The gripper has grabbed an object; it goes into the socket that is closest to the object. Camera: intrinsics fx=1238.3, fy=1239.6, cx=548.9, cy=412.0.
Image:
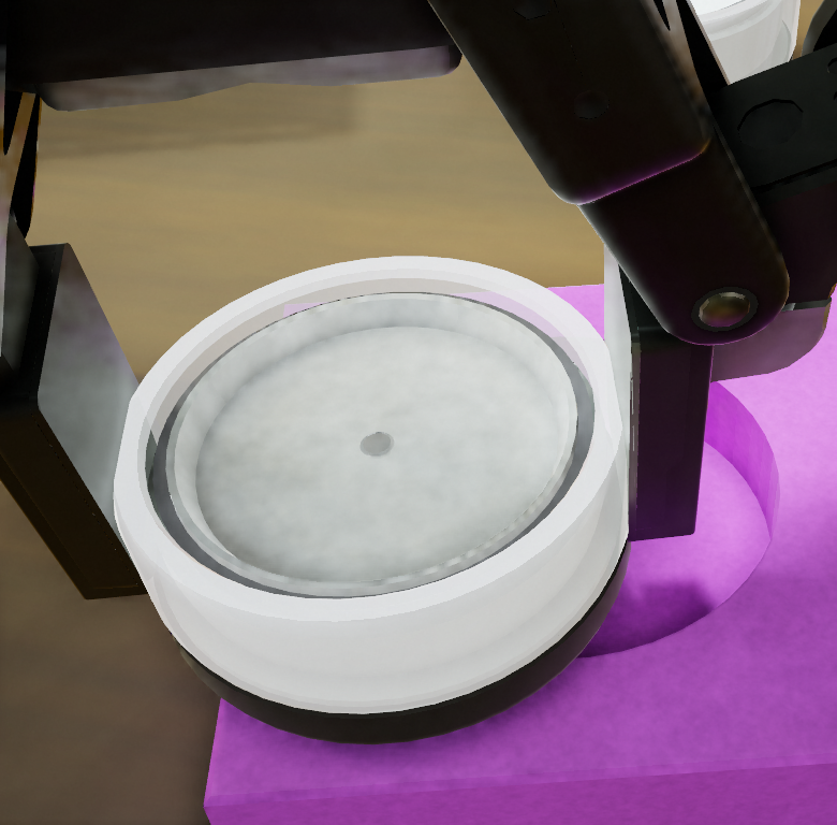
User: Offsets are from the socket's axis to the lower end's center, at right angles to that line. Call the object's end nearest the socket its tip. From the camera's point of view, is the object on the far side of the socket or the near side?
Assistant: The near side
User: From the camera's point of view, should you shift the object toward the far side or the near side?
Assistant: The far side
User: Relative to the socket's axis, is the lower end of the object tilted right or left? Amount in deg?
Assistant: right, 1°
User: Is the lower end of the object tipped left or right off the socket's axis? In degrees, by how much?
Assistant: right, 1°
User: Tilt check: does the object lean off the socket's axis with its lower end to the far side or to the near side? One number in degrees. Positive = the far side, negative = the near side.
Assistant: +1
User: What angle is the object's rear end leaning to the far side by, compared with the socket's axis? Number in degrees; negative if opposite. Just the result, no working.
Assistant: -1
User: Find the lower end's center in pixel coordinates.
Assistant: (399, 542)
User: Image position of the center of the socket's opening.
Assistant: (558, 477)
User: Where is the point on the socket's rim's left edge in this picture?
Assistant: (338, 502)
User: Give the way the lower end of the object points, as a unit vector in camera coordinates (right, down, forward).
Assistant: [0.06, 0.71, 0.70]
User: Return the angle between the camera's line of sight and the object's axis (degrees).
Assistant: 41°
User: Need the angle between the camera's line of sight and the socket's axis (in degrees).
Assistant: 44°
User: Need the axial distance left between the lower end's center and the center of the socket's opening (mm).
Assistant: 6.9 mm
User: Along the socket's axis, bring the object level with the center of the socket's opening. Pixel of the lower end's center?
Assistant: (406, 577)
